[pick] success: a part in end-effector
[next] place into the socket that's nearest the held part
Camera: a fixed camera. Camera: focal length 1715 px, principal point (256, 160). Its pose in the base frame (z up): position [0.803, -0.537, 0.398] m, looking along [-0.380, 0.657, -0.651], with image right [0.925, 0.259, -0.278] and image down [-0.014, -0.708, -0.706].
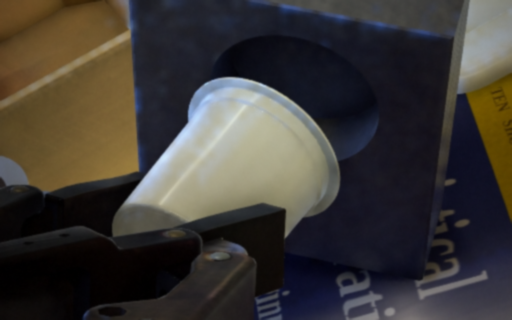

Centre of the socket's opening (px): (293, 101)
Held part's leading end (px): (263, 148)
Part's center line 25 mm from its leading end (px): (215, 206)
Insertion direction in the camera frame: [0.26, -0.71, 0.66]
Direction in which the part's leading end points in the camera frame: [0.51, -0.62, 0.59]
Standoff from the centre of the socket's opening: 22.1 mm
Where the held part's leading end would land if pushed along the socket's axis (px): (283, 92)

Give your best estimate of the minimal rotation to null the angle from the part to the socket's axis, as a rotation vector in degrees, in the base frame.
[5, 0, 15]

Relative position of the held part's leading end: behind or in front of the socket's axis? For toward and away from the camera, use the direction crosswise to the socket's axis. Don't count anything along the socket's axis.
In front

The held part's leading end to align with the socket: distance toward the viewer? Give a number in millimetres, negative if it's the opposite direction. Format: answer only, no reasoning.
-2.2

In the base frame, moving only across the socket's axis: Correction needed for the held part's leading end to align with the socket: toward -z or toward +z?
-z

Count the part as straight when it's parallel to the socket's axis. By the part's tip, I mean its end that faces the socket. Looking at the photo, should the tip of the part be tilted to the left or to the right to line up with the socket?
To the left.

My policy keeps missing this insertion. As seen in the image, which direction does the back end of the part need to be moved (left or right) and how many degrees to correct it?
Right, 15 degrees

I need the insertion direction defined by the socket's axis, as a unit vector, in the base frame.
[0.00, 1.00, 0.00]
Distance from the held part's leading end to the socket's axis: 4.1 mm
